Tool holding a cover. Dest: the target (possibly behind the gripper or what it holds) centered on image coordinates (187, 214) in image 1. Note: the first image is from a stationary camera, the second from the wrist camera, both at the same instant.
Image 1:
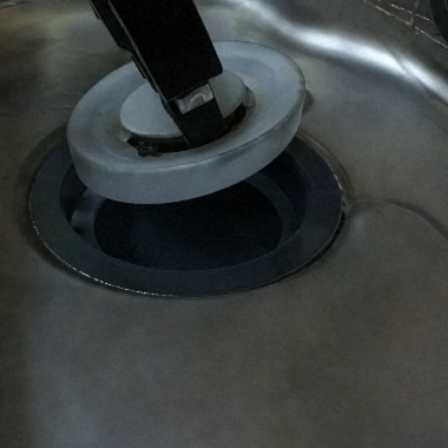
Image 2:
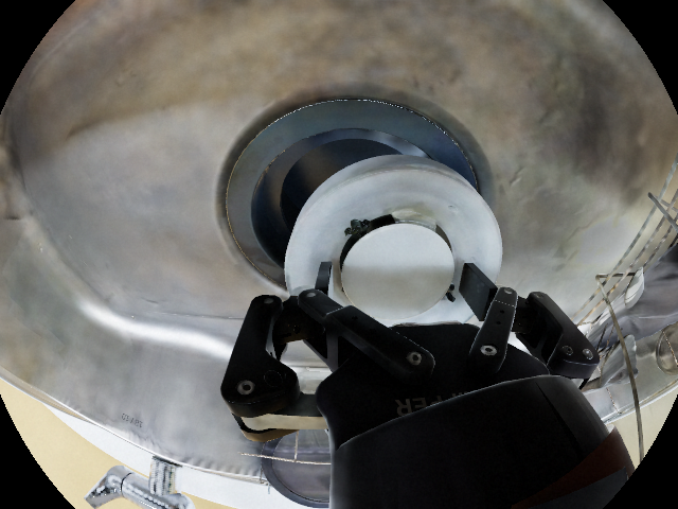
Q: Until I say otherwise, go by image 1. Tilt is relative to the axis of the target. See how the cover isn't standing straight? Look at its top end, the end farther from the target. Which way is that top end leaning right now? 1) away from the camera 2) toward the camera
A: 2
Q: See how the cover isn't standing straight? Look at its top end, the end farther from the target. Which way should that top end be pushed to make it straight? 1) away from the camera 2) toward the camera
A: 1
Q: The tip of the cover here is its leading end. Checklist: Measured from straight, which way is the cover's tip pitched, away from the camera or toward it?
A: The tip is pitched 6° away from the camera.
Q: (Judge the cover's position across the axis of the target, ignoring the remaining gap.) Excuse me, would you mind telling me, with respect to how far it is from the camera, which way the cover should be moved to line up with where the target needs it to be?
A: Nearer the camera
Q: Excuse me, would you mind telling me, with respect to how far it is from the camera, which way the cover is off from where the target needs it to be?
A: Too far from the camera
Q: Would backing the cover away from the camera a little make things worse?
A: Yes
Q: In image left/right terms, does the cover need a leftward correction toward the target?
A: No
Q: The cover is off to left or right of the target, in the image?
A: Left
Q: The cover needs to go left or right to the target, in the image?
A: Right
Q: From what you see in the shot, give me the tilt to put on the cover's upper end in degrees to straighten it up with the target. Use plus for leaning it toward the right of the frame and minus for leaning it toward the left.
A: 14°
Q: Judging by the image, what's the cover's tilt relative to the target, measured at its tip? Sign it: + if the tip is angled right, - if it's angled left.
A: 14°
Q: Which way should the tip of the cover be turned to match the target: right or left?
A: Left
